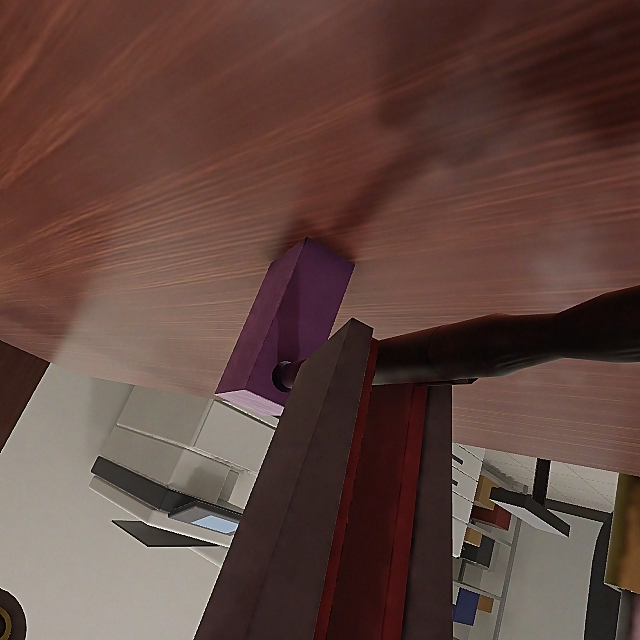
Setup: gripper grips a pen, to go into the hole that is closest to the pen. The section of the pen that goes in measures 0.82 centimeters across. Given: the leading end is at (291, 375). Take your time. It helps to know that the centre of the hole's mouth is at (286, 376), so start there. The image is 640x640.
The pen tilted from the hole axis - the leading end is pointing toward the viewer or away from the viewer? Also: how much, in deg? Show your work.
If it were straight, the pen would be seen about 24° from end-on
It's seen about 17° from end-on
Its back end leans 24 - 17 = 7° toward the viewer, so its leading end points away from the viewer
Answer: 7 degrees away
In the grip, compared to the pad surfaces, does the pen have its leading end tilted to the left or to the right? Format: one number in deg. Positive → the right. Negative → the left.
0
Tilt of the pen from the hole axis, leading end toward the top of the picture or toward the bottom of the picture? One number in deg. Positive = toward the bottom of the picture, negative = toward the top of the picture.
-1
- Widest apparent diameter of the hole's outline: 31 px
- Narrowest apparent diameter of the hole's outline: 28 px
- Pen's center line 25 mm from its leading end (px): (317, 371)
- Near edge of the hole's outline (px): (272, 379)
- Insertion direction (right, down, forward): [-0.44, 0.17, 0.88]
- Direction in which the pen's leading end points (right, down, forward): [-0.34, 0.15, 0.93]
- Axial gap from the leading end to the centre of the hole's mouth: 3.5 mm
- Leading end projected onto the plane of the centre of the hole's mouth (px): (287, 376)
